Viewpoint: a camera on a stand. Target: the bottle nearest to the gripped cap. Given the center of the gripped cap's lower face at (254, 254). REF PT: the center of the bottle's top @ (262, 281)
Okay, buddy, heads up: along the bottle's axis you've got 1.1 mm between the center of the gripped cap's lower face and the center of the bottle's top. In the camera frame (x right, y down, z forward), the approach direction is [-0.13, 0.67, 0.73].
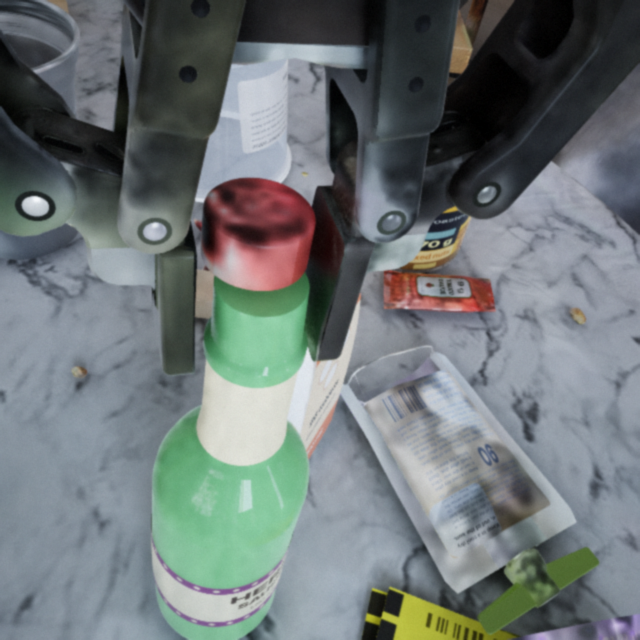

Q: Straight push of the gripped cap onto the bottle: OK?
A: No. Swing the gripped cap's top 4° left and 2° to the near side, pivoting on its lower end. Shift the gripped cap 2.2 mm right and 7.6 mm to the near side. Then push it straight on.

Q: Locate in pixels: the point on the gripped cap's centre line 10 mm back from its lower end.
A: (260, 219)

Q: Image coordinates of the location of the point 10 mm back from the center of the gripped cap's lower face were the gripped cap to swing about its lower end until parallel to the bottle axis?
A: (257, 220)

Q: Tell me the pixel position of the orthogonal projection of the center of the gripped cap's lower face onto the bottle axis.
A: (262, 278)

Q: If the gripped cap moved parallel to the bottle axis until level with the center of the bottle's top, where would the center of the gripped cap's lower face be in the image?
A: (254, 257)
